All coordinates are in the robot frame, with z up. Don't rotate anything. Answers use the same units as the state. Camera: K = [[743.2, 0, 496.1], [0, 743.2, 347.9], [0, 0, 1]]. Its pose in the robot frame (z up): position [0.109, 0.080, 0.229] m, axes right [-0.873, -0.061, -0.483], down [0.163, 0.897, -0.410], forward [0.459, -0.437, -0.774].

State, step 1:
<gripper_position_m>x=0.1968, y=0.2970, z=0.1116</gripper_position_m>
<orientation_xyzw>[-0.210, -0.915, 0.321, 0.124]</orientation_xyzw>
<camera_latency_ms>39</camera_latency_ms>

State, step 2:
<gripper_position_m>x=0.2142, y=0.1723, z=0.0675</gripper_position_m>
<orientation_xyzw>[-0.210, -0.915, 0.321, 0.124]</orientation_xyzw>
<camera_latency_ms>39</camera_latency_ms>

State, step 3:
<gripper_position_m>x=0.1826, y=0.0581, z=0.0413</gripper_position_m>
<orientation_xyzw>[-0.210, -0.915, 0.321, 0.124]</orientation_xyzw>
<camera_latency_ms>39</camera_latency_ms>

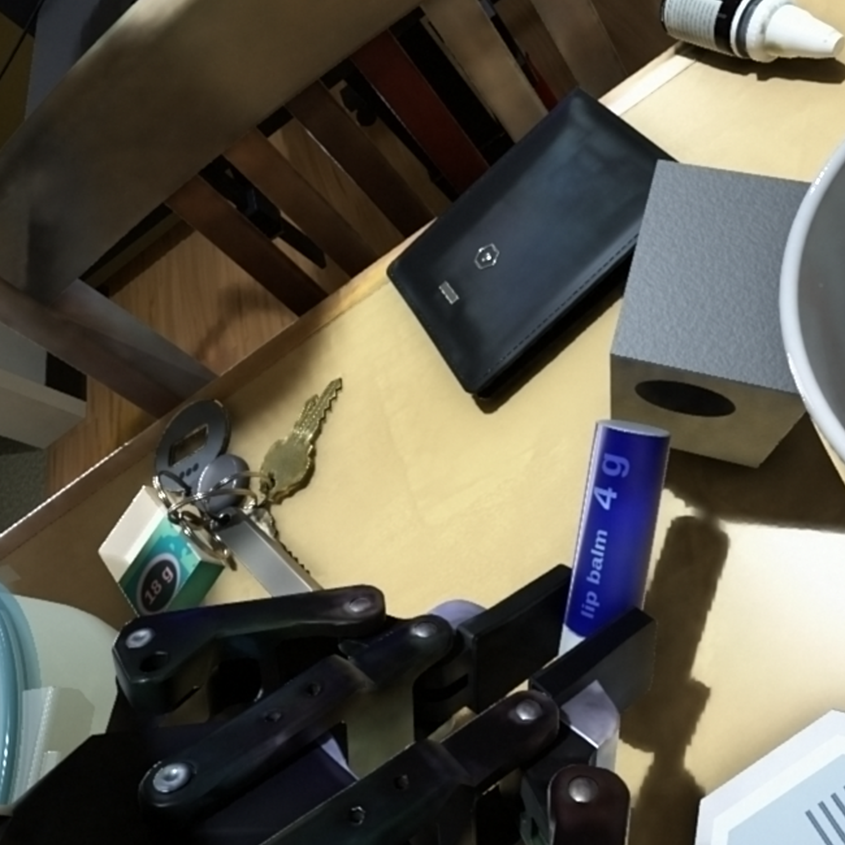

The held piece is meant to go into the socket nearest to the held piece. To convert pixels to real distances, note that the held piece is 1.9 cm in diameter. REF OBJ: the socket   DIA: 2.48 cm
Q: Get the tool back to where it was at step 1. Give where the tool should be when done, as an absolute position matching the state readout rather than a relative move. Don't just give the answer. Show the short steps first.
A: Now at x=0.1826, y=0.0581, z=0.0413
Move by x=0.0142, y=0.2389, z=0.0703
x: 0.1826 + 0.0142 = 0.1968
y: 0.0581 + 0.2389 = 0.2970
z: 0.0413 + 0.0703 = 0.1116
Answer: x=0.1968, y=0.2970, z=0.1116

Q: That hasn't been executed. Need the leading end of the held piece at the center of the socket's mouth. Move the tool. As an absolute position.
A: x=0.1702, y=0.0517, z=0.0391
